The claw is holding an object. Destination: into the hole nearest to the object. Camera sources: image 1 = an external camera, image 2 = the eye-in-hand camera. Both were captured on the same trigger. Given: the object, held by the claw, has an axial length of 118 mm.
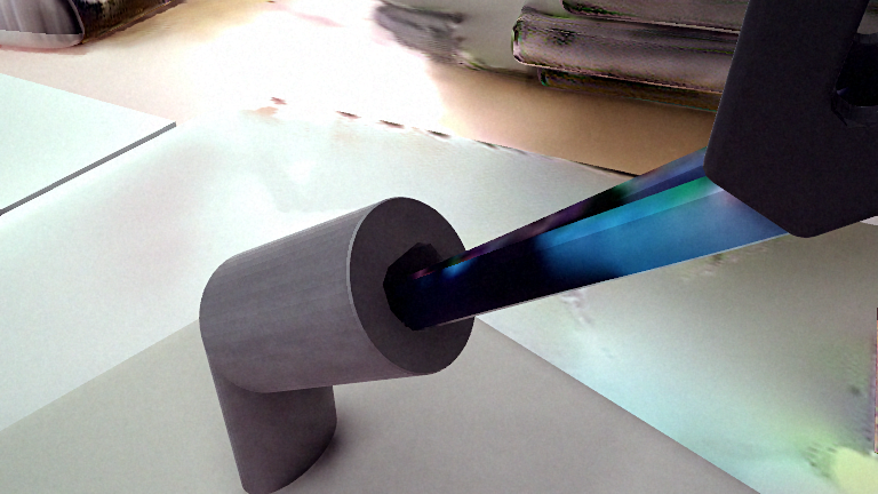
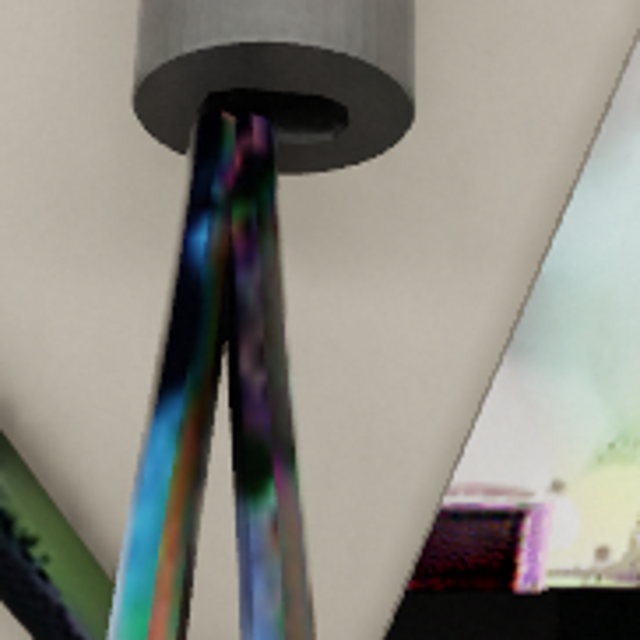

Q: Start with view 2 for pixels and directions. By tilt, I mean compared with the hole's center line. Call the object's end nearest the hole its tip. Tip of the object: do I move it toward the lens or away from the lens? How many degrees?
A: Toward the lens, 6°
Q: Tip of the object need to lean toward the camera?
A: Yes
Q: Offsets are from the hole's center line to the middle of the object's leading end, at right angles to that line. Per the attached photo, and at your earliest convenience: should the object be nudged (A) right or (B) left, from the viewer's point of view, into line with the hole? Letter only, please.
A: A
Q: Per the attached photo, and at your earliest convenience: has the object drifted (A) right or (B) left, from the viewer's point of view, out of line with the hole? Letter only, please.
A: B
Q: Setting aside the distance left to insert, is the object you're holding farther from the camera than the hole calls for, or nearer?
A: Farther
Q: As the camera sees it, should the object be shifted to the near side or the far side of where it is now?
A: the near side
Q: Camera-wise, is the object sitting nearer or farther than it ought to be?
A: farther
